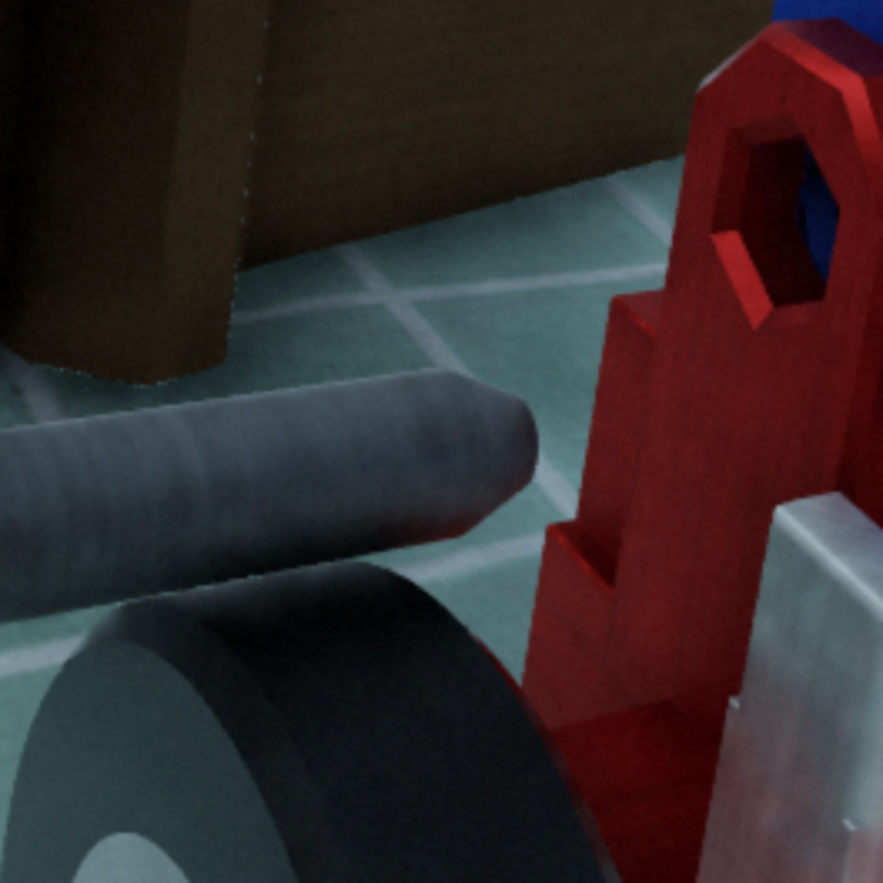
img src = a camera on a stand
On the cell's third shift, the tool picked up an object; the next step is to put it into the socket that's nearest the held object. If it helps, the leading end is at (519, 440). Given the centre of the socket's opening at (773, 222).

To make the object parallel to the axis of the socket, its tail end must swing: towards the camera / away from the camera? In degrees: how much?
away, 1°
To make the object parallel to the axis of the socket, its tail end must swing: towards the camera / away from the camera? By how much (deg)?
away, 1°
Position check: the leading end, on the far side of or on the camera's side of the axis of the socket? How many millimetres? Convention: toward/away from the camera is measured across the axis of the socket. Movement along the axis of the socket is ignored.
far side, 5 mm
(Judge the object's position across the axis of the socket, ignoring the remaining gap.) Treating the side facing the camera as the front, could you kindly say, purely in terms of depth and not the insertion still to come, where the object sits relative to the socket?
Behind it
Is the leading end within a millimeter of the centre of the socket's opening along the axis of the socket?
no
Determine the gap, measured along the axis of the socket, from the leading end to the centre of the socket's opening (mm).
13 mm
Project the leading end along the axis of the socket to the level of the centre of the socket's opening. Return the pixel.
(741, 401)
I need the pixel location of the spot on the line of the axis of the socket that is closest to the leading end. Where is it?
(548, 250)
